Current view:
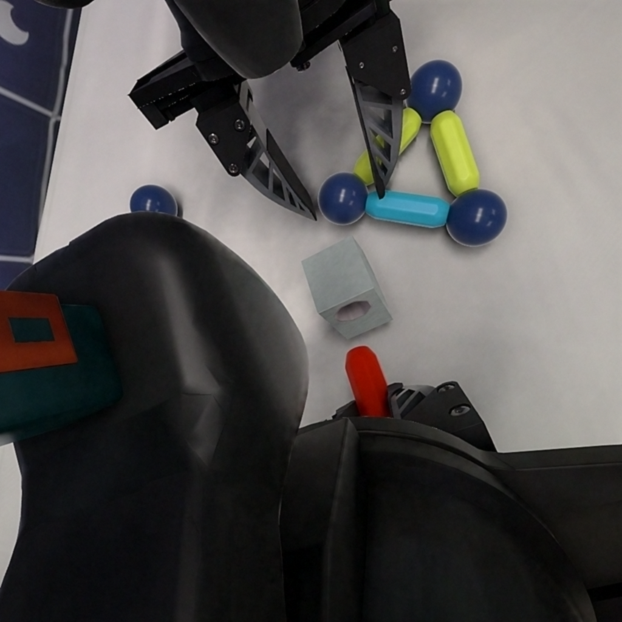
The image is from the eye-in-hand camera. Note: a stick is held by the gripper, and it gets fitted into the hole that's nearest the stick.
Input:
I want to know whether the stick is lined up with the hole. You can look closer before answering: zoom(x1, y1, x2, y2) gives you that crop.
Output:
zoom(270, 240, 460, 430)
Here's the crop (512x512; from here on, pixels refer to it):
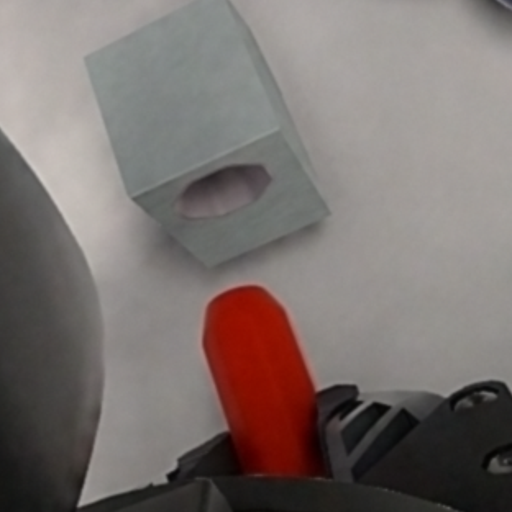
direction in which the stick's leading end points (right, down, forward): [-0.24, -0.83, 0.51]
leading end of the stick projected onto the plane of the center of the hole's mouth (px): (200, 203)
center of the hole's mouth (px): (223, 192)
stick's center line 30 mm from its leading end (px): (285, 439)
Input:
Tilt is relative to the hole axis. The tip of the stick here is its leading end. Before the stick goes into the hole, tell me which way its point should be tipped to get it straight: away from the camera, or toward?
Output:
Toward
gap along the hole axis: 2.3 cm
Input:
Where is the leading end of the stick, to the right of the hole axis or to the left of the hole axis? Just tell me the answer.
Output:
left
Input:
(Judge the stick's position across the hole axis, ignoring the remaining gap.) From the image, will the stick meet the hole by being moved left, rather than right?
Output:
No
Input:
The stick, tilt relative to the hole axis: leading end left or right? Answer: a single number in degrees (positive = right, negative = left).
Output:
0
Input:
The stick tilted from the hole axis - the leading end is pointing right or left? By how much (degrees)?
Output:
0°
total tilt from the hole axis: 3°
